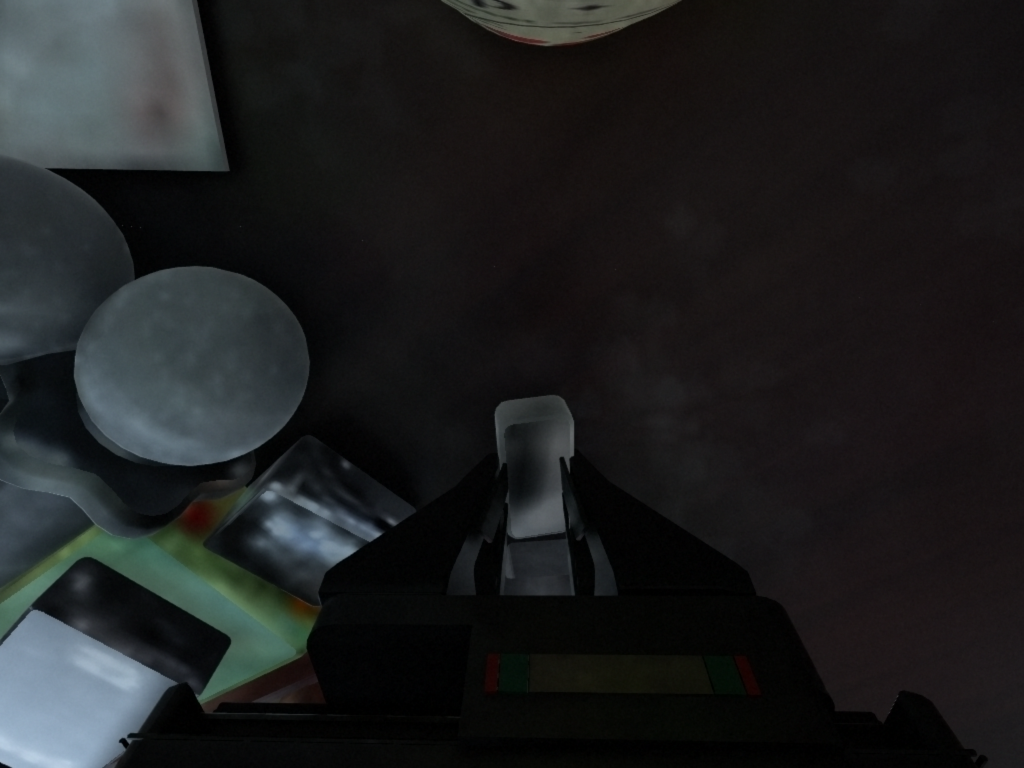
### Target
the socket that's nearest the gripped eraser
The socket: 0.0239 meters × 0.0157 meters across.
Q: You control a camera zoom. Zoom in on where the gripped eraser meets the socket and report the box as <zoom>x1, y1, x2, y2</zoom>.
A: <zoom>400, 370, 650, 620</zoom>
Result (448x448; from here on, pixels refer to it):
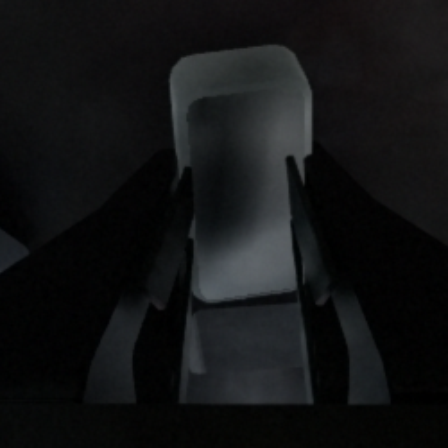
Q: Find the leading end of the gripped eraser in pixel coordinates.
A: [246, 275]
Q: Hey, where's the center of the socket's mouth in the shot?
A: [254, 336]
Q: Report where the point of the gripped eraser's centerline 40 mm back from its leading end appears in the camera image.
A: [237, 78]
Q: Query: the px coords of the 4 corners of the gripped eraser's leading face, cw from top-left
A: [189, 258], [290, 245], [307, 293], [198, 308]
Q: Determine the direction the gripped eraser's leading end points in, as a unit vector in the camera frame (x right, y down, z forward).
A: [0.06, 0.90, 0.43]
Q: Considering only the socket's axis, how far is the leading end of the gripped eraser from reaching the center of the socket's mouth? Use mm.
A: 15 mm
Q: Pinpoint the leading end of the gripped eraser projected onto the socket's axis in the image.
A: [245, 274]
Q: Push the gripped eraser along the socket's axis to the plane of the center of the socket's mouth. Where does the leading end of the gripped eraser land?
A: [255, 337]
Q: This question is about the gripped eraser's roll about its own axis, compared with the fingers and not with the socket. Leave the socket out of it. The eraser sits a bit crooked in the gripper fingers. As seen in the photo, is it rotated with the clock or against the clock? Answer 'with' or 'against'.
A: against
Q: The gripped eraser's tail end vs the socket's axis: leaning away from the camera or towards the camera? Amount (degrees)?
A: Away, 1°
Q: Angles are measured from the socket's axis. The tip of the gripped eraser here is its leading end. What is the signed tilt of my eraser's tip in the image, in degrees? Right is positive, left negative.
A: -4°
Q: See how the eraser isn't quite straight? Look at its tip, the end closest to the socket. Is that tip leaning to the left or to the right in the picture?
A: Left
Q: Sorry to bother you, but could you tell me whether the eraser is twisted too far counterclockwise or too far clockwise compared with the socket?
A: Counterclockwise
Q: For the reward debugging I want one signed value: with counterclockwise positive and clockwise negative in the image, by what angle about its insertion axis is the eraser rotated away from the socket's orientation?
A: 10°
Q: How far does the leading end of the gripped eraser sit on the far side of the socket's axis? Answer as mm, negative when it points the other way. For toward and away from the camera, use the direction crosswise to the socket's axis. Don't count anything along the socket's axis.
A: 0
